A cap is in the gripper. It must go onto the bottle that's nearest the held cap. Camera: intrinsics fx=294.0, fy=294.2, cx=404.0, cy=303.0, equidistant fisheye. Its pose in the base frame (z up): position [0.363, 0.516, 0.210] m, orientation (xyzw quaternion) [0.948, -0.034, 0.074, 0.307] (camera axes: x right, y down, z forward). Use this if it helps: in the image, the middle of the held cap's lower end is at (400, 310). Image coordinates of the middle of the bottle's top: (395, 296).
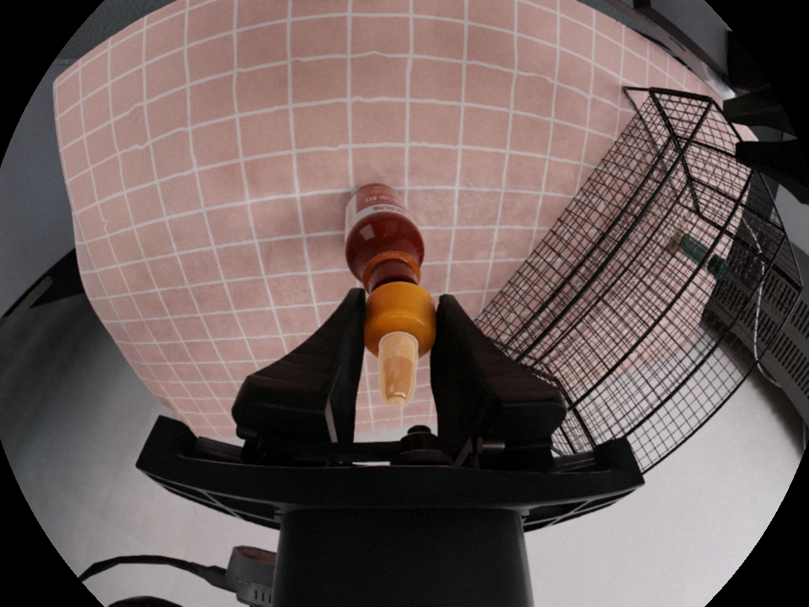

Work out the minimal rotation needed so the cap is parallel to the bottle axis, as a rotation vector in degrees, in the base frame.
[-3, 9, 0]
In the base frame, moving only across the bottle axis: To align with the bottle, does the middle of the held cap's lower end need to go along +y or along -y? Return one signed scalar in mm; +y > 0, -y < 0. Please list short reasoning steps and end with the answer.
Move right ≈ -0.5 mm, along [0.99, 0.16, 0.00]
Move to the far side ≈ 0.2 mm, along [0.16, -0.99, 0.00]
y: -0.5 × 0.16 + 0.2 × -0.99 = -0.3 mm
=> -0.3
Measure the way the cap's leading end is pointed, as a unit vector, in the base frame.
[0.16, 0.05, -0.99]
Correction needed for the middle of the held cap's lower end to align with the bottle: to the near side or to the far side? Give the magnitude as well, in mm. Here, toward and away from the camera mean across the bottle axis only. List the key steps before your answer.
Leading end at (400, 310), bottle at (395, 296)
Gap along the axis ≈ 11.2 mm
Pushed straight on, it lands at (396, 296)
Its miss has a component of 0.3 px to the near side
Scale that way ≈ 1.69 px/mm
Offset = 0.3 / 1.69 = 0.2 mm
=> Far side, 0.2 mm
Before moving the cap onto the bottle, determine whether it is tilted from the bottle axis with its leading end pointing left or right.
Right
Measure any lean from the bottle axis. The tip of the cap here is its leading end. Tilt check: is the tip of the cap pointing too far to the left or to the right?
right
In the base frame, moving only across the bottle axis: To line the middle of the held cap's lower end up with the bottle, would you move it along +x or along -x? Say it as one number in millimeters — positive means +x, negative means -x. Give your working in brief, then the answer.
Move right ≈ -0.5 mm, along [0.99, 0.16, 0.00]
Move to the far side ≈ 0.2 mm, along [0.16, -0.99, 0.00]
x: -0.5 × 0.99 + 0.2 × 0.16 = -0.5 mm
=> -0.5
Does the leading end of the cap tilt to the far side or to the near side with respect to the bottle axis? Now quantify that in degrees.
Near side, 1 degree
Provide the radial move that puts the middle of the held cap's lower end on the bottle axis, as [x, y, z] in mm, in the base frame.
[-0.4, -0.2, 0.0]
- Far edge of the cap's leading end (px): (406, 335)
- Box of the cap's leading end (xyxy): [364, 281, 435, 335]
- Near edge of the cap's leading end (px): (392, 281)
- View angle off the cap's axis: 40 degrees
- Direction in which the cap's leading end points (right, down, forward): [-0.01, -0.62, 0.78]
